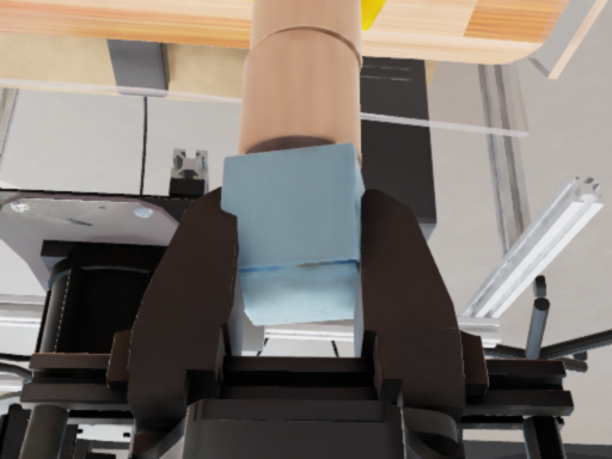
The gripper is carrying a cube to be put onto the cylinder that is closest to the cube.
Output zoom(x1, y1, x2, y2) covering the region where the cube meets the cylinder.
zoom(130, 80, 420, 370)
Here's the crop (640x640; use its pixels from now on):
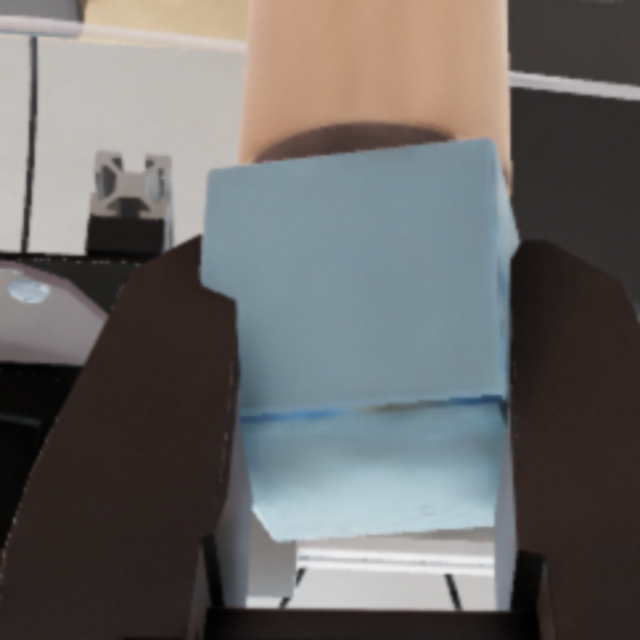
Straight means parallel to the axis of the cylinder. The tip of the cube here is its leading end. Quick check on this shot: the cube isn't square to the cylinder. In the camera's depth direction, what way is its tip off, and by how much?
Away from the camera, 2°
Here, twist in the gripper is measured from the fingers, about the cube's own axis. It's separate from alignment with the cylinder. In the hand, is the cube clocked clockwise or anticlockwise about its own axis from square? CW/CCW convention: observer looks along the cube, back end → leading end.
Anticlockwise
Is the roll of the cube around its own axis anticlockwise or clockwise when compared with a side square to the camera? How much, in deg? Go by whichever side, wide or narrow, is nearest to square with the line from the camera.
12 degrees anticlockwise
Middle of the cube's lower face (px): [378, 230]
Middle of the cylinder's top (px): [373, 199]
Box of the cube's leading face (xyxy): [204, 132, 532, 312]
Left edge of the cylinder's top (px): [235, 196]
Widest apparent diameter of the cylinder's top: 277 px
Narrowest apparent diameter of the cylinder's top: 147 px
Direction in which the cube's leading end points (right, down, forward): [0.01, -0.87, 0.48]
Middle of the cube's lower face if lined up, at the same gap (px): [373, 226]
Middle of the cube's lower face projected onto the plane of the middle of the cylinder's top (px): [378, 203]
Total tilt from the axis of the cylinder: 2 degrees
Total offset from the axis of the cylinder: 1.0 mm
